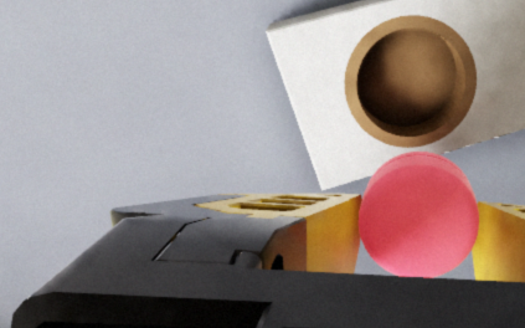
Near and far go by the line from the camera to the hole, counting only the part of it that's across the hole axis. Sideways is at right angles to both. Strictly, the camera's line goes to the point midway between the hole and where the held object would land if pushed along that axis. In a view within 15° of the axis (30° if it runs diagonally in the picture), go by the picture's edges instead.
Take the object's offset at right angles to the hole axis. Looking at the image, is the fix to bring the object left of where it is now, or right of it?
The fix is to bring it right.

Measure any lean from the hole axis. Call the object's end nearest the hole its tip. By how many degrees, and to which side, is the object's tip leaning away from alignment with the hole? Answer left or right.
7 degrees, right

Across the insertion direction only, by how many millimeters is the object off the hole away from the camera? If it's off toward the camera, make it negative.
+26.7 mm

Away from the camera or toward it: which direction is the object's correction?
Toward the camera.

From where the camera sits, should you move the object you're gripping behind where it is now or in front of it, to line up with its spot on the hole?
In front

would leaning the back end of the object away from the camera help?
yes
